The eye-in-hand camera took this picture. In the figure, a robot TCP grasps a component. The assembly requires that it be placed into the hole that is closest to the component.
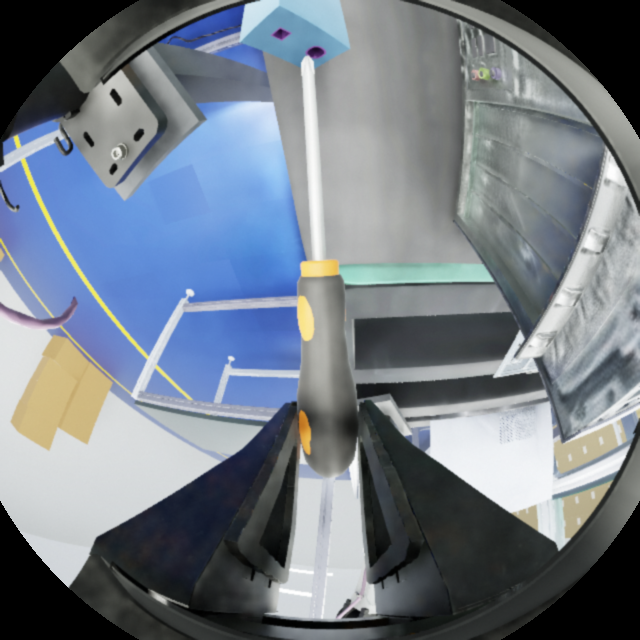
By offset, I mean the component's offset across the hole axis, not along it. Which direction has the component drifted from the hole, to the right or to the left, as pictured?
It has drifted to the left.
